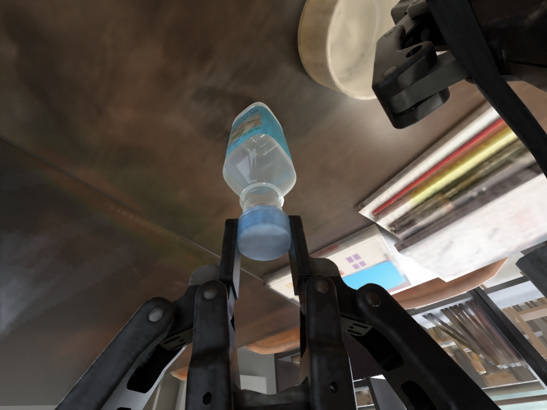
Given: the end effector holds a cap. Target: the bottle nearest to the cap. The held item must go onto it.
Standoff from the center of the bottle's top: 13 mm
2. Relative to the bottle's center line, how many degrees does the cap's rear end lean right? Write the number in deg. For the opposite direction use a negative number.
-1
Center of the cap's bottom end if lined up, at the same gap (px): x=263, y=231
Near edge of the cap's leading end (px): x=262, y=204
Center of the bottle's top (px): x=262, y=216
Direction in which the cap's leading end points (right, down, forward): [-0.06, -0.63, 0.78]
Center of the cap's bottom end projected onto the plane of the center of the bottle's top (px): x=263, y=210
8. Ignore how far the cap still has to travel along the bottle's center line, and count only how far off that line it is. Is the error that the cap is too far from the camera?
No
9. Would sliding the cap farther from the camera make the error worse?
No
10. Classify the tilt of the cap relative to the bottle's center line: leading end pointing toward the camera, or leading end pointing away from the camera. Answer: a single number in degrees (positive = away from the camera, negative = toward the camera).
3
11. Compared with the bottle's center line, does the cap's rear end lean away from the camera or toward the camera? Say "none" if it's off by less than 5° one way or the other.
none
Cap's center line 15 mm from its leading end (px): x=264, y=244
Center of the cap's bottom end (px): x=263, y=224
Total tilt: 3°
